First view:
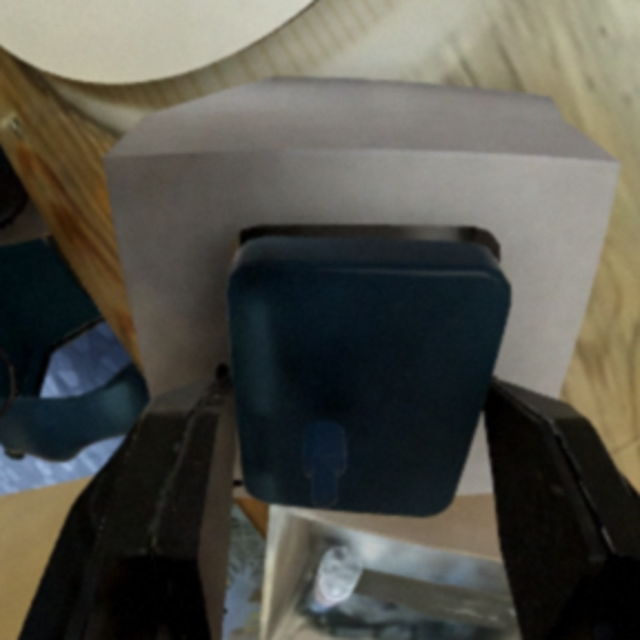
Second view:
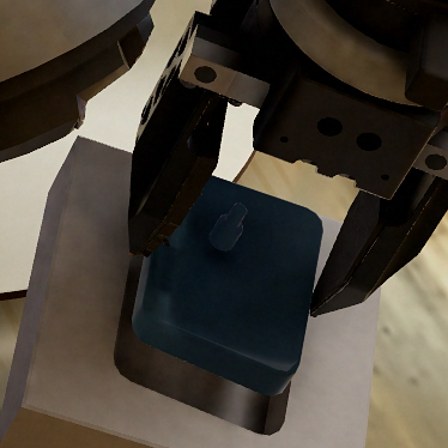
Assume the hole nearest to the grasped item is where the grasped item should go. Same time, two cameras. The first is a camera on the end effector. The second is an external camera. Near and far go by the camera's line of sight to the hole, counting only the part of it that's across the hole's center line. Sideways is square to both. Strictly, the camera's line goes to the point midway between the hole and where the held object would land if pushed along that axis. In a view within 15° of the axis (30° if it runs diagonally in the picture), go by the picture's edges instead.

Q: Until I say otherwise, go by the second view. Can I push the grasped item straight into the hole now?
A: No. Swing the grasped item's back end 3° closer to the camera, pivoting on its leading end. Shift the grasped item 2.0 mm right and 2.8 mm closer to the camera. Then guide it straight in.
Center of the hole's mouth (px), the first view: (360, 366)
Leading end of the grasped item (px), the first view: (359, 379)
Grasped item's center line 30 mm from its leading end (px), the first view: (369, 498)
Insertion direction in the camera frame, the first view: [0.03, -0.55, 0.83]
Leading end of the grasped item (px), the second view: (222, 290)
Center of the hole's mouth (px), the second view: (213, 316)
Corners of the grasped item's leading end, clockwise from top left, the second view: (157, 181), (312, 234), (289, 403), (125, 348)
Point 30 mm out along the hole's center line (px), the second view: (253, 257)
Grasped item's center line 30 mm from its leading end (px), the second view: (262, 225)
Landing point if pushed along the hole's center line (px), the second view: (212, 305)
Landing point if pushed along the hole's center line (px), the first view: (357, 354)
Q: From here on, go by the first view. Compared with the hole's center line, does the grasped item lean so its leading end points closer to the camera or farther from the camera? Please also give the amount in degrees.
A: Farther, 3°
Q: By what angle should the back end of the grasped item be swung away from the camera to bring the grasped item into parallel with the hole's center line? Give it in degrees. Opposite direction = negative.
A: 3
